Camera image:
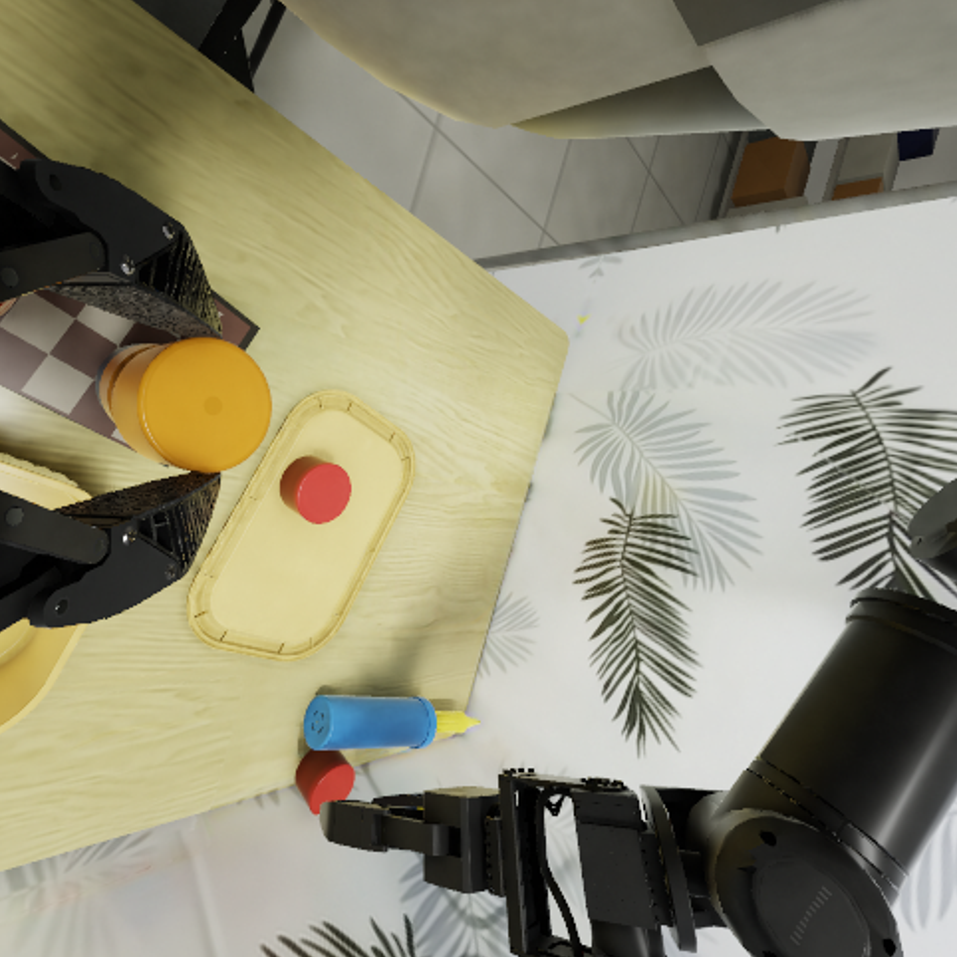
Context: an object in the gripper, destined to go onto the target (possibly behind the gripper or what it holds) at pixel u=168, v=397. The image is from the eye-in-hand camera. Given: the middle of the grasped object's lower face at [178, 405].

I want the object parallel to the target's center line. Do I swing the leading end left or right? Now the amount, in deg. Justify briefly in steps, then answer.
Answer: Leading end at [178, 405]
30 mm back along its center line: [205, 405]
If it were straight, that would be at [197, 414]
The difference has a component of 9.7 px right
At about 2.57 px/mm, that's 9.7 / 2.57 = 3.8 mm
Its back end leans asin(3.8 / 30) = 7° that way, so its leading end points left
Final answer: right, 7 degrees
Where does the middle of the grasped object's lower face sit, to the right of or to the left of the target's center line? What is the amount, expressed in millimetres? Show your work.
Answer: Leading end at [178, 405], target at [168, 397]
Gap along the axis ≈ 38.0 mm
Pushed straight on, it lands at [159, 396]
Its miss has a component of 8.4 px left
Scale that way ≈ 2.09 px/mm
Offset = 8.4 / 2.09 = 4.0 mm
Final answer: left, 4.0 mm
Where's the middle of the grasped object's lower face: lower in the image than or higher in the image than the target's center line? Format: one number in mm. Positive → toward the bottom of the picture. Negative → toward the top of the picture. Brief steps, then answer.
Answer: Leading end at [178, 405], target at [168, 397]
Gap along the axis ≈ 38.0 mm
Pushed straight on, it lands at [159, 396]
Its miss has a component of 2.2 px toward the top of the picture
Scale that way ≈ 1.92 px/mm
Offset = 2.2 / 1.92 = 1.1 mm
Final answer: -1.1
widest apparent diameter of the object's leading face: 124 px
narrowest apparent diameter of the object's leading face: 118 px
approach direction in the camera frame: [-0.61, -0.18, 0.77]
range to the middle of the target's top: 26.8 cm
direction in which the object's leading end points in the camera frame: [-0.70, -0.06, 0.71]
